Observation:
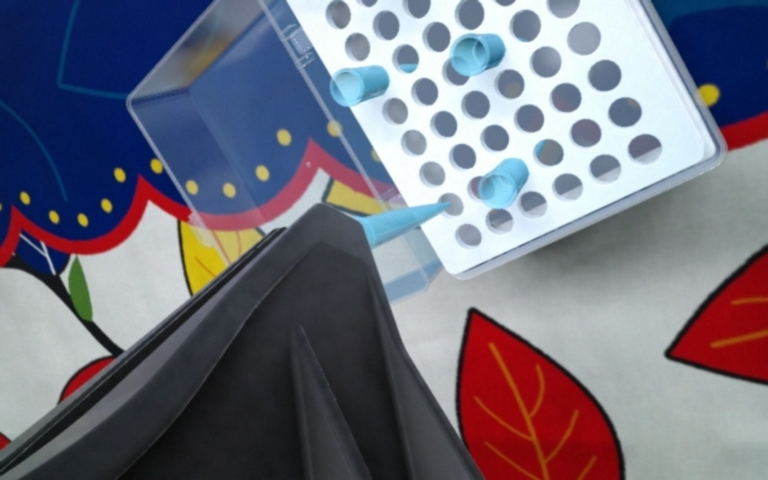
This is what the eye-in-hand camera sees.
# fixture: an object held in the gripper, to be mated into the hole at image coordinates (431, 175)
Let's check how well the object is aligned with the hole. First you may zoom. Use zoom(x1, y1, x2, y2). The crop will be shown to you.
zoom(400, 130, 520, 250)
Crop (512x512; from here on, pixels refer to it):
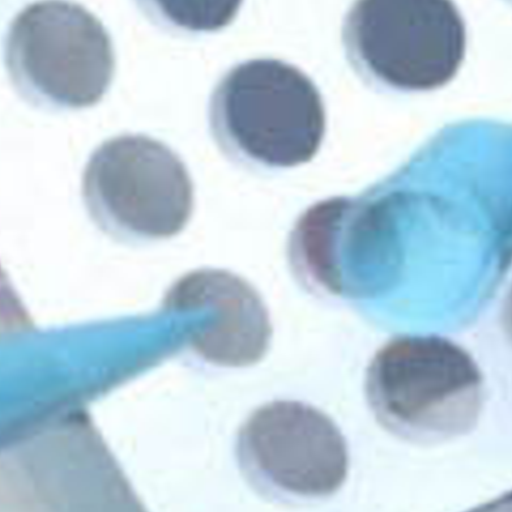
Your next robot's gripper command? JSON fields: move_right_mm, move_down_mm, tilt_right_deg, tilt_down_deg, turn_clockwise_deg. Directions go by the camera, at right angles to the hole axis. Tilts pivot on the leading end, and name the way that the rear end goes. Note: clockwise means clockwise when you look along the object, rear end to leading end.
{"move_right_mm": -7.2, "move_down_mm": -6.1, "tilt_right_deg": 4, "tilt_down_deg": 8, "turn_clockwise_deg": 0}
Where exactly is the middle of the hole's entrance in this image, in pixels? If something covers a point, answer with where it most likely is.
(136, 194)
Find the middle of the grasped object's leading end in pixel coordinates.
(206, 318)
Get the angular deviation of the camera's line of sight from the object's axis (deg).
22.4
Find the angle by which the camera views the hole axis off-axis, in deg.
23.3
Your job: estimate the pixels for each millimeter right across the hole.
14.1
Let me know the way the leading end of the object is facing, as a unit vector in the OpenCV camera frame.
[0.45, -0.18, 0.87]
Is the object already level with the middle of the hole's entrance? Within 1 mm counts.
no
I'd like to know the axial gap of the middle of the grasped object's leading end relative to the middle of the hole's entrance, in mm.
6.3
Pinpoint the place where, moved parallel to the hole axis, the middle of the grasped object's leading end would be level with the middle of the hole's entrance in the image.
(234, 293)
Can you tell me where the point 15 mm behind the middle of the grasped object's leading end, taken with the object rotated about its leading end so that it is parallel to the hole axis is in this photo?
(132, 386)
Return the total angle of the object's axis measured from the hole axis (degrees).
9.1
